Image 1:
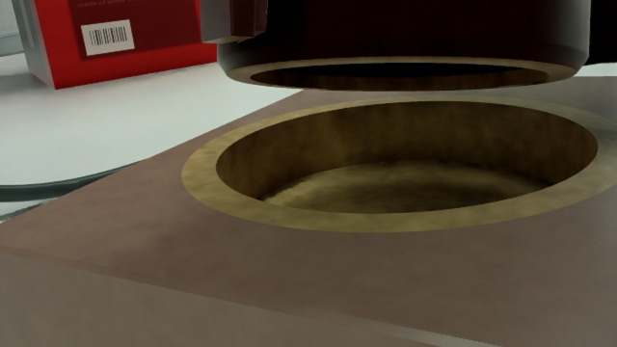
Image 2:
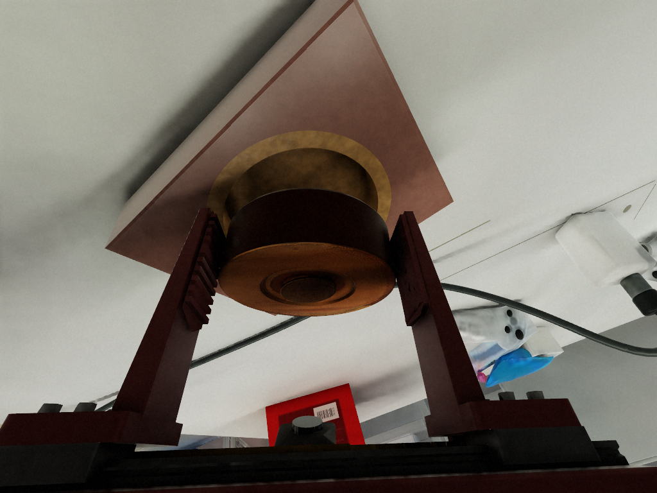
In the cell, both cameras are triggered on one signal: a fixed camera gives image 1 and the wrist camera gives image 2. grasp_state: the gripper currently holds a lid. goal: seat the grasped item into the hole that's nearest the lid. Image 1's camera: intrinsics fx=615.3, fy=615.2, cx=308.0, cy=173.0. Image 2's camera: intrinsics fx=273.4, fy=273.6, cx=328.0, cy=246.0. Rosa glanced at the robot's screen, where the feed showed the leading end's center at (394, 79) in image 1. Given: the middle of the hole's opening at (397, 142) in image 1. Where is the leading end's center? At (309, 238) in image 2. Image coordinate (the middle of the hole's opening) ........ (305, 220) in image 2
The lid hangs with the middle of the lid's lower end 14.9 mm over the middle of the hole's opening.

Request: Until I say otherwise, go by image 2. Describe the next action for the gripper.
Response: Swing the lid's tail end 13° to the right and 10° nearer to the camera, pivoting on its leading end. Then push it straight in.
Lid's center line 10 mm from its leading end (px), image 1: (395, 35)
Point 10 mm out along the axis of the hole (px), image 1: (395, 100)
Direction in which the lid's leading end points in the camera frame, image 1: [-0.01, 1.00, 0.06]
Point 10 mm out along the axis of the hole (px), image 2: (308, 233)
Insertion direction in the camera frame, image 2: [-0.23, -0.71, 0.67]
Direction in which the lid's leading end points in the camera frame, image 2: [-0.02, -0.85, 0.53]
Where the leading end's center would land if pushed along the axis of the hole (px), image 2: (304, 220)
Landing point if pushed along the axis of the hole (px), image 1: (398, 142)
